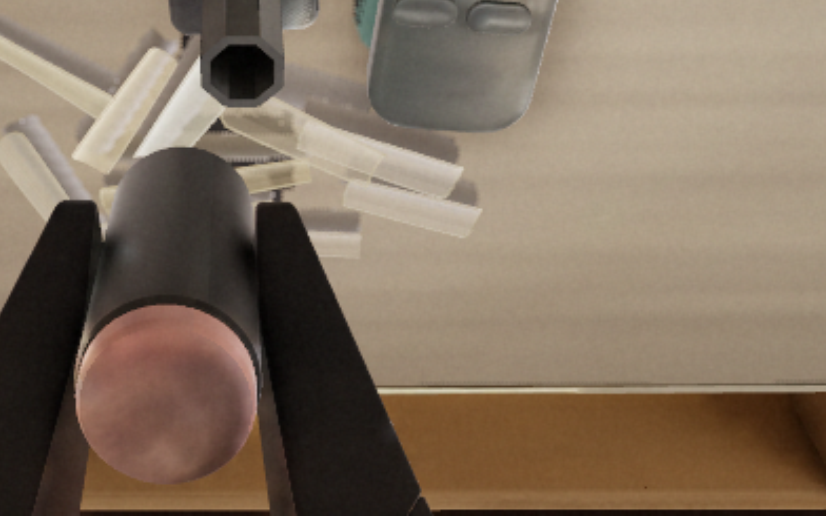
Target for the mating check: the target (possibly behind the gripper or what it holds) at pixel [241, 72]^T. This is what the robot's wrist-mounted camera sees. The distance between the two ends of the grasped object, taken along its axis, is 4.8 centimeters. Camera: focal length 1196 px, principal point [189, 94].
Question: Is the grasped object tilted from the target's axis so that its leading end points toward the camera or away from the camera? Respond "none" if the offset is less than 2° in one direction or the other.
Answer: away
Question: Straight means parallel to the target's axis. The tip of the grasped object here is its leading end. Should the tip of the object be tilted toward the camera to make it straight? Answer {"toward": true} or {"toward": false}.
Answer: {"toward": true}
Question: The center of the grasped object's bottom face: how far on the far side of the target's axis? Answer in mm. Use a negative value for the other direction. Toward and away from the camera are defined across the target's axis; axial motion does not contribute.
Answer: 0.0
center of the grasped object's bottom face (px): [182, 213]
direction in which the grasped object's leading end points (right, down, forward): [0.02, -0.25, 0.97]
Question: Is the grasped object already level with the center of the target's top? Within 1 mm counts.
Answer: no
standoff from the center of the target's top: 33.2 mm
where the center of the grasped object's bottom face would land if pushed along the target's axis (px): [190, 71]
